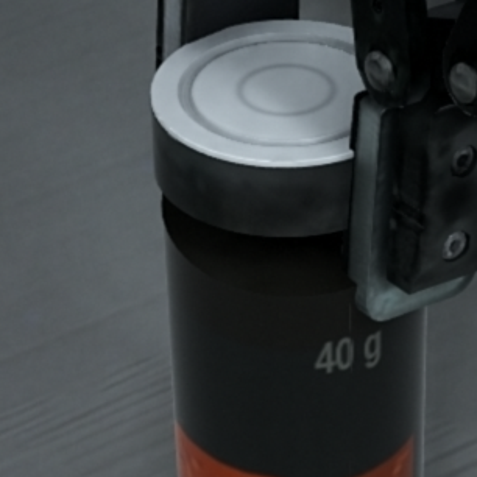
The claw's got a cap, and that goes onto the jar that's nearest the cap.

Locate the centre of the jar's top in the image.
(295, 199)
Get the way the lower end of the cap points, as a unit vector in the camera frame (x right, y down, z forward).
[-0.01, 0.80, 0.60]
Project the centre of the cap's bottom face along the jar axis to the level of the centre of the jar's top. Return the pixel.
(288, 180)
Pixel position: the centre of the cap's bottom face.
(287, 162)
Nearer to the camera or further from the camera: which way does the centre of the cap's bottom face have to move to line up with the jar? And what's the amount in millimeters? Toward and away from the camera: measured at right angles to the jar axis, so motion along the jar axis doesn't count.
4 mm nearer
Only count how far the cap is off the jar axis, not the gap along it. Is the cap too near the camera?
No
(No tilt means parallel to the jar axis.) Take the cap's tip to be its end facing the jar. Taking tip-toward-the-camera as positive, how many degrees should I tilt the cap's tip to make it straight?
-10 degrees
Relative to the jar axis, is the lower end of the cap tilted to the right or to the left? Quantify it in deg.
0°
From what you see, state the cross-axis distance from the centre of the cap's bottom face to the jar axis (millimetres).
4
